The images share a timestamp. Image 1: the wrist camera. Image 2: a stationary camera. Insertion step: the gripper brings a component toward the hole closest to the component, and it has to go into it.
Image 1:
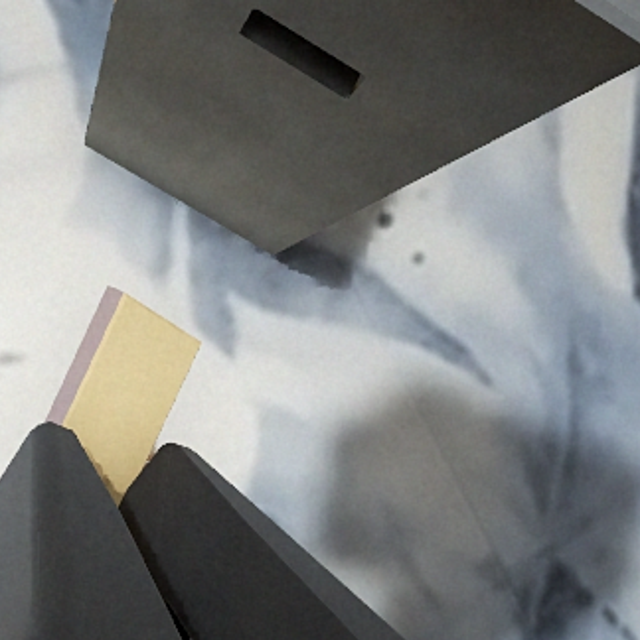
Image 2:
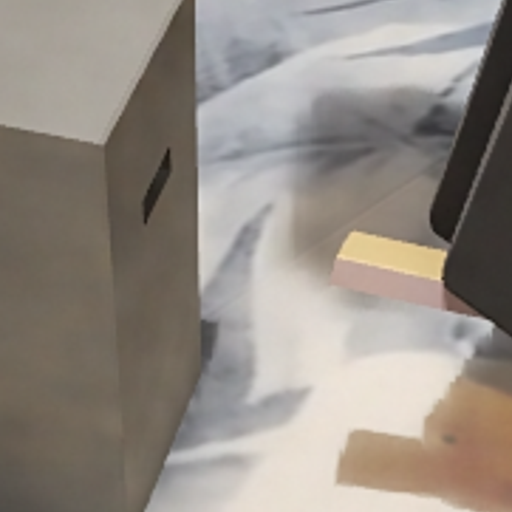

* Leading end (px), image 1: (159, 309)
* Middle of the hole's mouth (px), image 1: (302, 55)
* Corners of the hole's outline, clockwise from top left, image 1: (253, 6), (370, 78), (346, 99), (238, 33)
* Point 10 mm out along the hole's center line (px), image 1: (242, 163)
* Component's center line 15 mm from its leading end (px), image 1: (92, 451)
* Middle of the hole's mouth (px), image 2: (157, 185)
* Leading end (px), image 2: (336, 255)
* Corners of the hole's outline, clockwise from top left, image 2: (170, 143), (171, 171), (143, 228), (142, 200)
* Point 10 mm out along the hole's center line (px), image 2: (235, 200)
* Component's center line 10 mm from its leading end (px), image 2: (413, 272)
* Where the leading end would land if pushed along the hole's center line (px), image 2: (159, 220)
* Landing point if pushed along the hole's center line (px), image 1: (282, 87)
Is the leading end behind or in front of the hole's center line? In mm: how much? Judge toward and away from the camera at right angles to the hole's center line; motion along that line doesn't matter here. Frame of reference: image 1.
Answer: Behind, 6.5 mm
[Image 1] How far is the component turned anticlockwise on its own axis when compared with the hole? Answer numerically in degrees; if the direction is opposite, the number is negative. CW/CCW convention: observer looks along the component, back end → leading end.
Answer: -24
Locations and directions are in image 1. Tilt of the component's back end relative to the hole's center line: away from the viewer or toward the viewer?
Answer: Away
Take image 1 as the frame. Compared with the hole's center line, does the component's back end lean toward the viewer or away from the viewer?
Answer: Away
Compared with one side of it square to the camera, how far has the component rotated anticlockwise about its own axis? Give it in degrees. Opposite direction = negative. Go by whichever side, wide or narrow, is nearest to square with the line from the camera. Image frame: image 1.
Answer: -30
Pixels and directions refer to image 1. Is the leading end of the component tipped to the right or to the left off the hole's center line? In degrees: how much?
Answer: Left, 4°
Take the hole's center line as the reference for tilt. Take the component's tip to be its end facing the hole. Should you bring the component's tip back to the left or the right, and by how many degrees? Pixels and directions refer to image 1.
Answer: The right, 4°
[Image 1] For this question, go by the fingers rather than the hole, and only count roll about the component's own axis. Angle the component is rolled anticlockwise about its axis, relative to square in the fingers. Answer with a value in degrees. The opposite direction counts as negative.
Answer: -9
